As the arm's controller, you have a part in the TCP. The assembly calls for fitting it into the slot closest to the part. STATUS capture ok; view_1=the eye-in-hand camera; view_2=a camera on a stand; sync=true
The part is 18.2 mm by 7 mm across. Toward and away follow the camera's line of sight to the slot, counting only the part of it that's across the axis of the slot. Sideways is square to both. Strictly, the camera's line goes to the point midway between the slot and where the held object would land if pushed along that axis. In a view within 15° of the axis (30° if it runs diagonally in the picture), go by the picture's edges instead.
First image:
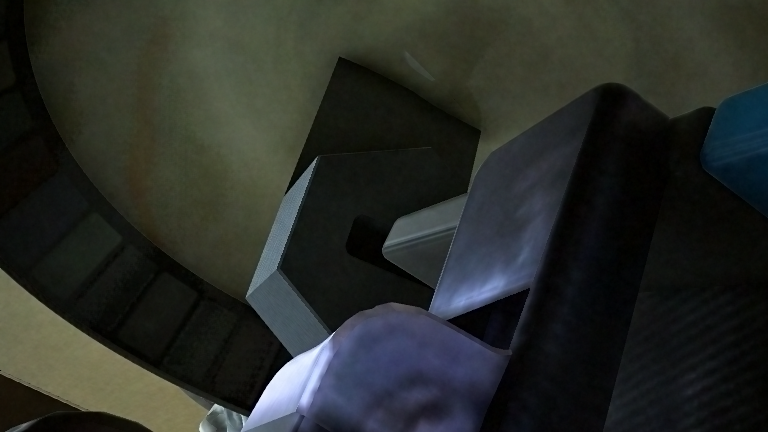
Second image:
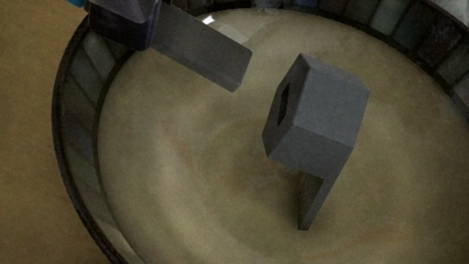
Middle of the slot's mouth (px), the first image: [399, 252]
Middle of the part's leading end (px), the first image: [435, 266]
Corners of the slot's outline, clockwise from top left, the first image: [356, 211], [453, 253], [441, 293], [343, 252]
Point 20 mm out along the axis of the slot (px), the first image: [449, 220]
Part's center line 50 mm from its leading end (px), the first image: [682, 212]
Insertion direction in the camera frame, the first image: [-0.36, 0.28, 0.89]
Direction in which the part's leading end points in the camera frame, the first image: [-0.40, 0.16, 0.90]
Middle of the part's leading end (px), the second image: [244, 72]
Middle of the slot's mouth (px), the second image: [283, 103]
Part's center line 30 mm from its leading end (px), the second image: [172, 31]
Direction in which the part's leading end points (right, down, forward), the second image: [0.86, 0.47, 0.20]
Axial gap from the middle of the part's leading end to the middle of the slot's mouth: 19.5 mm
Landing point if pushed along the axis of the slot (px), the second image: [292, 91]
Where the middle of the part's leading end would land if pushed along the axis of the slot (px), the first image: [387, 292]

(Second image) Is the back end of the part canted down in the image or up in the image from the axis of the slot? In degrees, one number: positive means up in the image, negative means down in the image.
8

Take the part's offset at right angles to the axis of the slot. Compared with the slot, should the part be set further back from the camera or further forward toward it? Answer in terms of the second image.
Further back

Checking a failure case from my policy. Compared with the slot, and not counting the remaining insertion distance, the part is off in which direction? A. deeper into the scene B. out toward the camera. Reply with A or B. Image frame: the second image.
B

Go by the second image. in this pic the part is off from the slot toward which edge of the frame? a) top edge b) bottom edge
a

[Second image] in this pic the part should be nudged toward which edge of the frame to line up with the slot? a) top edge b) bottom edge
b

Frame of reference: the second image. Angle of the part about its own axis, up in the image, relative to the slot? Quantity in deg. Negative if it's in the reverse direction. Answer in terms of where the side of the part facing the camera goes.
-7

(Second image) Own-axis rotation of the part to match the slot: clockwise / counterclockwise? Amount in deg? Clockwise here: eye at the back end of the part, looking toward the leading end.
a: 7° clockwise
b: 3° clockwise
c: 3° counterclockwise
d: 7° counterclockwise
d

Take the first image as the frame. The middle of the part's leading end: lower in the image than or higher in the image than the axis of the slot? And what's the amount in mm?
Lower, 4.8 mm

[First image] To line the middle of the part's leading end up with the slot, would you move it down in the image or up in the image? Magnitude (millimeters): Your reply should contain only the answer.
Up, 4.8 mm
